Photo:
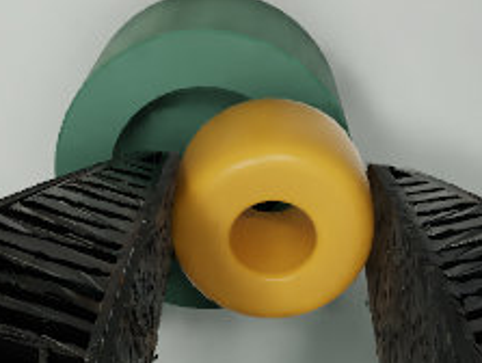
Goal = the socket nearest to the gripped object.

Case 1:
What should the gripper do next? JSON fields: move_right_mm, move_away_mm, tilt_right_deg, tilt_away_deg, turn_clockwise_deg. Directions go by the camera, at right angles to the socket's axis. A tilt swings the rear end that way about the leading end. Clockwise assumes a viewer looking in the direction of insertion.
{"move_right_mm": -9.9, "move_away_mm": 1.2, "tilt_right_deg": 0, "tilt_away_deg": -5, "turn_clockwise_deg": 0}

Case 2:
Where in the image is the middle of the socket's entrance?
(205, 178)

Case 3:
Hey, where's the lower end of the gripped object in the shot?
(270, 177)

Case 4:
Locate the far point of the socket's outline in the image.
(202, 264)

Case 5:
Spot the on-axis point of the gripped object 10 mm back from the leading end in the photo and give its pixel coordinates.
(271, 208)

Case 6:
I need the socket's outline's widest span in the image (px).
191

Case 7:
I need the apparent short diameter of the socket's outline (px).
176

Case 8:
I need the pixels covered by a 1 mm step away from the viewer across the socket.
6.1

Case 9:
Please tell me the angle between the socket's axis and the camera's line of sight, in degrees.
22

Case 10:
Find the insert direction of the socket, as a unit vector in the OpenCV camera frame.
[-0.01, -0.36, 0.93]

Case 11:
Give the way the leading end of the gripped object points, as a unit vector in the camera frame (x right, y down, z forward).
[-0.01, -0.44, 0.90]

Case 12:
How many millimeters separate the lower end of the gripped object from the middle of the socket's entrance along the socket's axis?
1.3 mm

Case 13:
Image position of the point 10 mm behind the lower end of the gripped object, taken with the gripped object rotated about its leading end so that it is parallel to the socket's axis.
(271, 203)

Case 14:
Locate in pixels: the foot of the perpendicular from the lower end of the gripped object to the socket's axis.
(204, 181)

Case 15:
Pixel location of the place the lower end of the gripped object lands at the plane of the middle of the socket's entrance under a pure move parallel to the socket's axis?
(270, 174)
